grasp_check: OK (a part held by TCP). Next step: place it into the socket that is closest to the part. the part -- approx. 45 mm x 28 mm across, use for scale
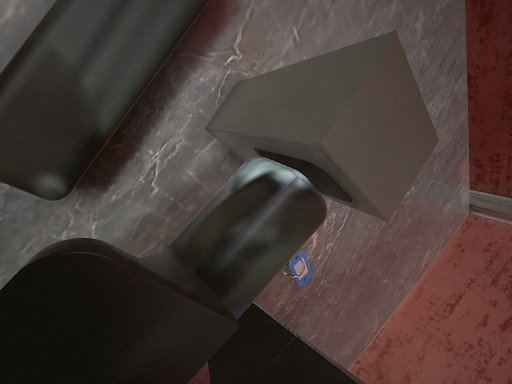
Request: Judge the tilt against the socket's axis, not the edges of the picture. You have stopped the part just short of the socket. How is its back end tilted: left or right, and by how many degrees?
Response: Left, 8.7°

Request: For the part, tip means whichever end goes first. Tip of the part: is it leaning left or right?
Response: Right.

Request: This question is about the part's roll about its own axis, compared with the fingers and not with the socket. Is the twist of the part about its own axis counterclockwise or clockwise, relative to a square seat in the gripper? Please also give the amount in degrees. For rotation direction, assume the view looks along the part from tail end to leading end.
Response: 1.8° clockwise

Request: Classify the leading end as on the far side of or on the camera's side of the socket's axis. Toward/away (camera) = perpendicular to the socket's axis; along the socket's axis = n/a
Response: camera's side

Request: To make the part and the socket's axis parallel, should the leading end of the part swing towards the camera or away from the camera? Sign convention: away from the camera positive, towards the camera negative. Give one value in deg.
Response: 0.2

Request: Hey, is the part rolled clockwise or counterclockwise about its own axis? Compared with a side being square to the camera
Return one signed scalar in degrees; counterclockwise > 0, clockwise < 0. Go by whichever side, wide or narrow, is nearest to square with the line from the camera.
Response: -32.4

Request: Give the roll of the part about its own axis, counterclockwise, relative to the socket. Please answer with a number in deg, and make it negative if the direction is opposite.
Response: 4.4

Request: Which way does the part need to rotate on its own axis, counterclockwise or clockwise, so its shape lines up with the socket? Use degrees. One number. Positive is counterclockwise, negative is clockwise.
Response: -4.4

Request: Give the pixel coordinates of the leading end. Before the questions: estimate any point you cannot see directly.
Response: (292, 176)

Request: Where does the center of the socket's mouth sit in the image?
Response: (299, 174)

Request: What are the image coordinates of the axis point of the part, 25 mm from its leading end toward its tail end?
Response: (253, 219)

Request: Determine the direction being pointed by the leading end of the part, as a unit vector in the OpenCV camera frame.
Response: [0.67, -0.74, 0.03]

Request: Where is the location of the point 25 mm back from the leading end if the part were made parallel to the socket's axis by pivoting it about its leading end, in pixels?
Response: (260, 224)

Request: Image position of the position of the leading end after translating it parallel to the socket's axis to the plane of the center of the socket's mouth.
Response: (298, 167)
